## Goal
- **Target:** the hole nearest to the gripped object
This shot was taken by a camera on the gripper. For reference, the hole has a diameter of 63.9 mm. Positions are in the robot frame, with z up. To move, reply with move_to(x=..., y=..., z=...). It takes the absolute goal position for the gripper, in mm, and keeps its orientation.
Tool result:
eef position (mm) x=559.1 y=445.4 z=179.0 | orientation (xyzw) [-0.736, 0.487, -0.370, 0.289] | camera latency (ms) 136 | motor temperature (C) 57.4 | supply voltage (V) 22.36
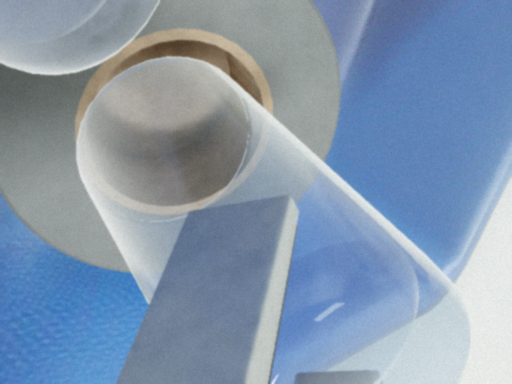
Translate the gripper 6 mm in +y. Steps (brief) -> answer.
Now at x=559.1 y=445.4 z=179.0
Move by x=0.0 y=6.0 z=0.0
x: 559.1 + 0.0 = 559.1
y: 445.4 + 6.0 = 451.4
z: 179.0 + 0.0 = 179.0
Answer: move_to(x=559.1, y=451.4, z=179.0)

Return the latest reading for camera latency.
136 ms
